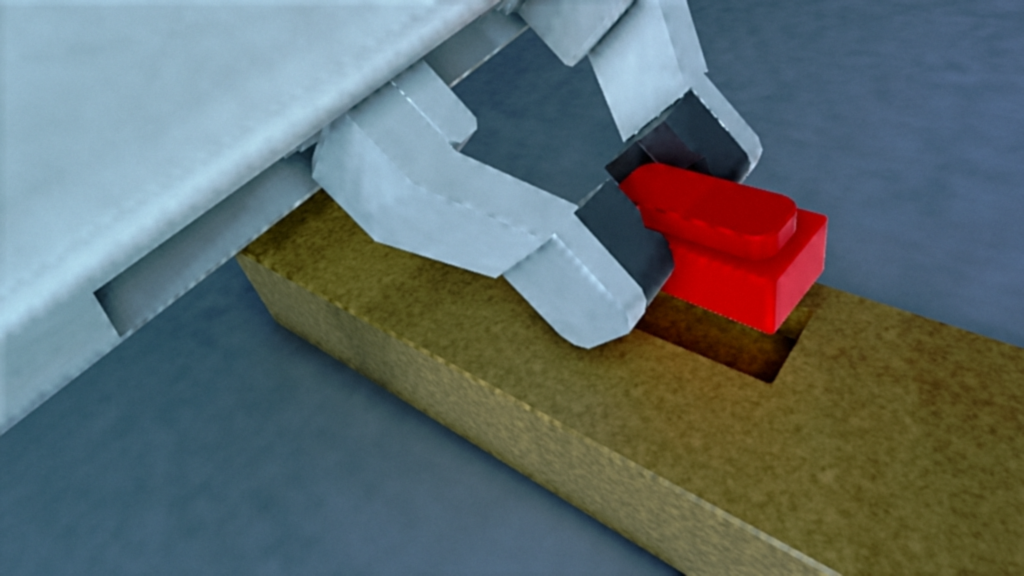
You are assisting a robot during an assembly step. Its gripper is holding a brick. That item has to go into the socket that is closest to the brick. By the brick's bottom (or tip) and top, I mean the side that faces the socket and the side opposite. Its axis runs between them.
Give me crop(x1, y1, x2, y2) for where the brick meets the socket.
crop(520, 50, 990, 520)
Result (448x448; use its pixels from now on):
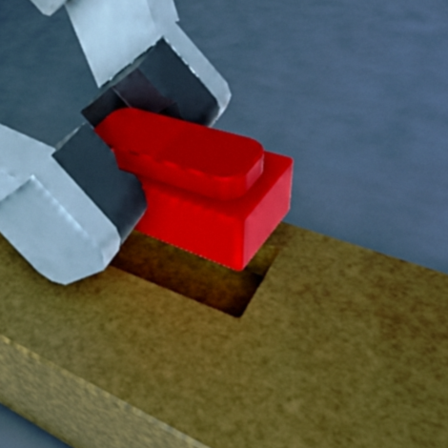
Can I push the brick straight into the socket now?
No. Swing the brick's top 4° right, pivoting on its bottom. Roll it 5° counterclockwise, as seen from its top. Shift the brick 0.7 mm left. Then push it straight in.
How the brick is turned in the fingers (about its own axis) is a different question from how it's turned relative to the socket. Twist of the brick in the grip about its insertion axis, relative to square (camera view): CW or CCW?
CW
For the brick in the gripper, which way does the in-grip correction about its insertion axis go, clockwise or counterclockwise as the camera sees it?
counterclockwise
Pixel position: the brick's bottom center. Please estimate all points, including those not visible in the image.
(175, 206)
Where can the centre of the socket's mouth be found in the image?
(169, 248)
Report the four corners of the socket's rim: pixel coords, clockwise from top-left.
(114, 192), (280, 249), (239, 319), (67, 247)
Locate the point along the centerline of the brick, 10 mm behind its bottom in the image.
(172, 160)
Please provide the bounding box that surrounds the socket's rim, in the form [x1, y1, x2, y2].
[67, 192, 280, 319]
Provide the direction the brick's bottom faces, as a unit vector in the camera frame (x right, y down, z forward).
[0.24, 0.72, 0.65]
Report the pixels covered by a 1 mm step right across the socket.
5.7
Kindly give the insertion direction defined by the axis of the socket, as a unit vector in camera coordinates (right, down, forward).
[0.17, 0.71, 0.69]
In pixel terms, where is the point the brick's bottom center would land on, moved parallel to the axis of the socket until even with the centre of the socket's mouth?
(173, 250)
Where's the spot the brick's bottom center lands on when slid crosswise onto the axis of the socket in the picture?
(171, 204)
